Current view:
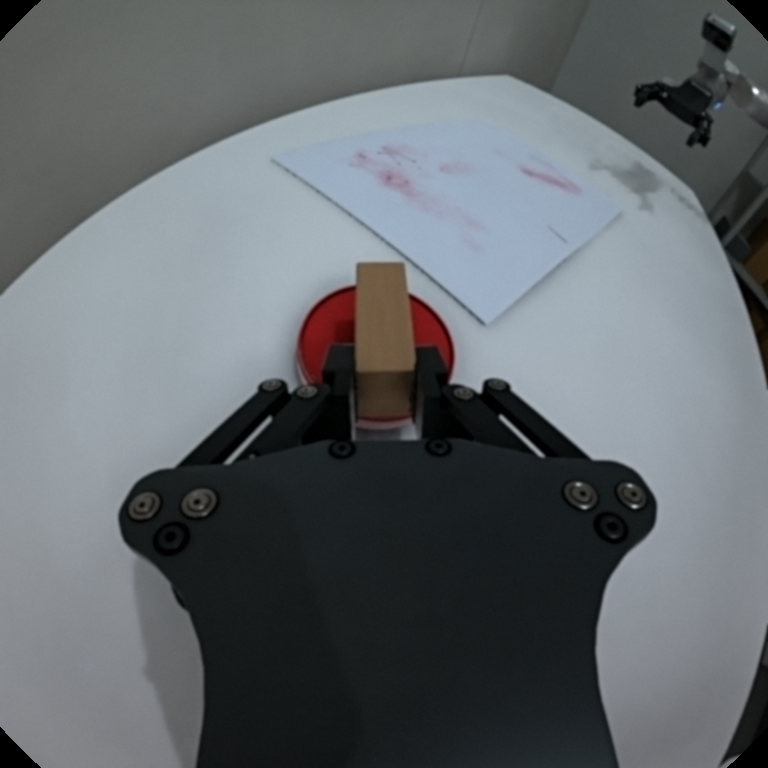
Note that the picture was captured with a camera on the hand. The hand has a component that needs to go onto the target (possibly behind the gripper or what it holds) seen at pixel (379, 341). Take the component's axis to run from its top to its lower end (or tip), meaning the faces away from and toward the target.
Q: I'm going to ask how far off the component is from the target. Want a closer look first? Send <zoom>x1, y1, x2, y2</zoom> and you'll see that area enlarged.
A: <zoom>160, 180, 520, 540</zoom>
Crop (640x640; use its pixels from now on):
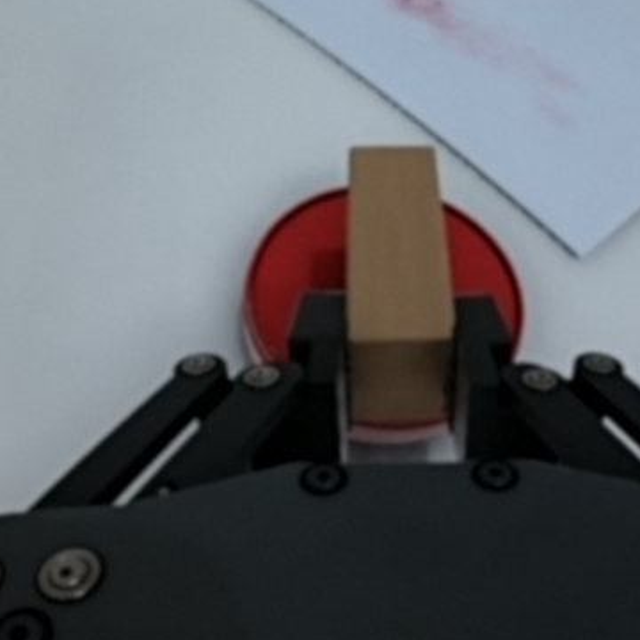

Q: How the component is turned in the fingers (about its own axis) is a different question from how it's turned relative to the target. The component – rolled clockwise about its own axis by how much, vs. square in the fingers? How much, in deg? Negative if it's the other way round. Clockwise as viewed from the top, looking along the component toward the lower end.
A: -1

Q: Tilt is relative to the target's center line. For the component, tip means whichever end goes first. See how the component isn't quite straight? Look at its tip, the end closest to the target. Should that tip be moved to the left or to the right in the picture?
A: Left

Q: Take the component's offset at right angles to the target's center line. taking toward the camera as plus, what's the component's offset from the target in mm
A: +11 mm

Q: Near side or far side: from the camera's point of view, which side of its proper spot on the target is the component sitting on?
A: Near side

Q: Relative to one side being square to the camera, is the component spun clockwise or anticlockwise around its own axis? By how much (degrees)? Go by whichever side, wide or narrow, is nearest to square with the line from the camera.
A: anticlockwise, 4°

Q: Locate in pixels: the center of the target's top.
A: (389, 287)

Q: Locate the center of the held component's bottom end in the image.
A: (392, 323)

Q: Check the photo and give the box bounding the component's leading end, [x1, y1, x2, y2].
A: [352, 241, 440, 422]

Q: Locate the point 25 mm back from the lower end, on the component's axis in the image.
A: (395, 245)

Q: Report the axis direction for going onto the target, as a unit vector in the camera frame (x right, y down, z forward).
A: [-0.17, 0.47, 0.87]

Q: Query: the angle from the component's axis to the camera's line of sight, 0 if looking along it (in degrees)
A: 33°

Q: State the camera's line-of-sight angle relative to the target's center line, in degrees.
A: 36°

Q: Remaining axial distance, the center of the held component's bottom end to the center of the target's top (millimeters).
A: 3 mm

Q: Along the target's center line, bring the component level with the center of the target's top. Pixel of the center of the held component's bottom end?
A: (389, 331)

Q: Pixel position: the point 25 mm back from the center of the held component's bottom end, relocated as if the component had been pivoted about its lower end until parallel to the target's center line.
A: (415, 249)

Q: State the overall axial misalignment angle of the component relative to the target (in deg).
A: 8°
